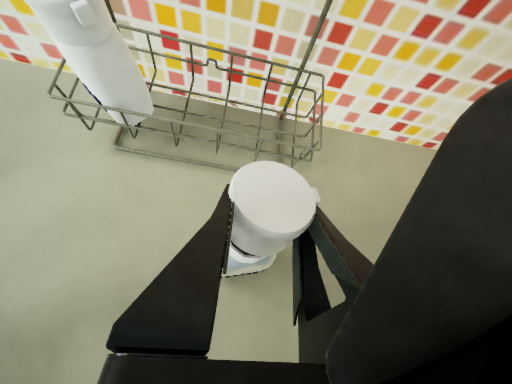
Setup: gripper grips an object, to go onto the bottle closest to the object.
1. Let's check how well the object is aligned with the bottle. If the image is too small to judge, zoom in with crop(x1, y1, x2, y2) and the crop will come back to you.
crop(180, 160, 300, 280)
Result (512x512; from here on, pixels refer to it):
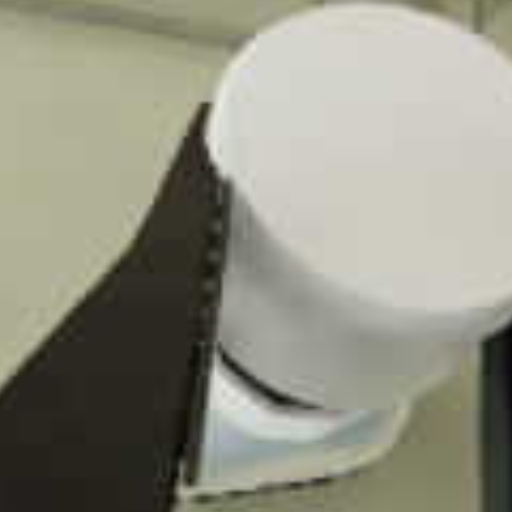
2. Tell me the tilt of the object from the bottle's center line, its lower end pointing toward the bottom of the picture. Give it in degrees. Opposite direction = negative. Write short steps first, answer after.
Lower end at (337, 263)
30 mm back along its center line: (403, 146)
If it were straight, that would be at (389, 191)
The difference has a component of 48.4 px toward the top of the picture
At about 8.19 px/mm, that's 48.4 / 8.19 = 5.9 mm
Its tail end leans asin(5.9 / 30) = 11° that way, so its lower end points toward the bottom of the picture
=> 11
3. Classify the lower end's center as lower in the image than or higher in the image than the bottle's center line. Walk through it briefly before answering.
Lower end at (337, 263), bottle at (316, 292)
Gap along the axis ≈ 8.0 mm
Pushed straight on, it lands at (326, 278)
Its miss has a component of 15.0 px toward the top of the picture
Scale that way ≈ 6.64 px/mm
Offset = 15.0 / 6.64 = 2.3 mm
=> higher
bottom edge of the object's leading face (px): (346, 413)
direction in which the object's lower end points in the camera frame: [-0.25, 0.56, 0.79]
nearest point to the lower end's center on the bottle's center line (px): (326, 278)
